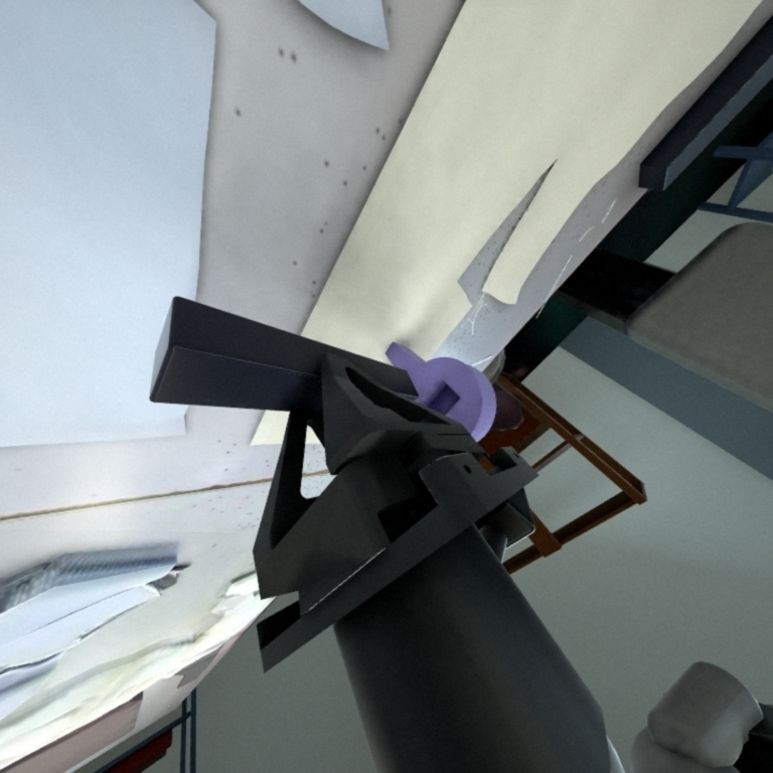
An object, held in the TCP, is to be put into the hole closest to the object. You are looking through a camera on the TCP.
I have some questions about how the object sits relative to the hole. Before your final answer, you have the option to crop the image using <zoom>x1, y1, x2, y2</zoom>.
<zoom>200, 240, 520, 560</zoom>
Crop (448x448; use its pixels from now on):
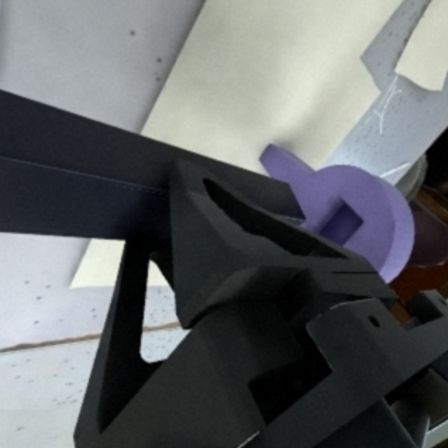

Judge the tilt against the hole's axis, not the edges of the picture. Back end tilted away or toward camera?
toward

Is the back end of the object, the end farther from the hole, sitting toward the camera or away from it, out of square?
Toward the camera

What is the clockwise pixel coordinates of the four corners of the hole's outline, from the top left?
[335, 191], [364, 221], [326, 263], [301, 232]

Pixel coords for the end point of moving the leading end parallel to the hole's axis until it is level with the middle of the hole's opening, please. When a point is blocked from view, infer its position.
[310, 223]

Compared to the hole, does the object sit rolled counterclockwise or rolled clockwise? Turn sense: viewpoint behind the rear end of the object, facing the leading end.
Clockwise

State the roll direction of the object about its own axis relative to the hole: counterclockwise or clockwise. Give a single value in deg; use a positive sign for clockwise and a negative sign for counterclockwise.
15.1

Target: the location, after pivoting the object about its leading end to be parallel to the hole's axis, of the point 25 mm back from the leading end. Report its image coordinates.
[246, 211]

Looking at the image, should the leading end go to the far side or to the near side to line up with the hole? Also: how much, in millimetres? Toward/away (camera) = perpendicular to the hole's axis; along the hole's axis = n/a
16.0 mm to the near side

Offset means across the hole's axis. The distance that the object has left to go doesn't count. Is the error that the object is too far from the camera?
Yes

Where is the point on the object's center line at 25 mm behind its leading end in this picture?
[248, 211]

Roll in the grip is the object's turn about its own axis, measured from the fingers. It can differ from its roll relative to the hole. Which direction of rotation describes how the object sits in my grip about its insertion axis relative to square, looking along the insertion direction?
Clockwise

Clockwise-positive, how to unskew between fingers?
-13.1°

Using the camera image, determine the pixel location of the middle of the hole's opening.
[331, 227]

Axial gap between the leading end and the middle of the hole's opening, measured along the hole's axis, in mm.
33.6 mm

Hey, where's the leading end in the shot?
[277, 217]
